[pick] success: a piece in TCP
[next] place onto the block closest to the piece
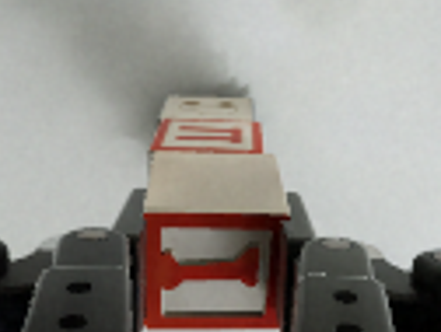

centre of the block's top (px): [205, 205]
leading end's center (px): [213, 204]
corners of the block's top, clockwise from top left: [147, 148], [265, 153], [260, 258], [148, 254]
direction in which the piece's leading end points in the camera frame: [-0.08, -0.42, 0.90]
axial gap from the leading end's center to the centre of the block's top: 5 mm
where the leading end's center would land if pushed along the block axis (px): [214, 196]

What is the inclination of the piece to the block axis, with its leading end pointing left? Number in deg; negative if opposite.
4
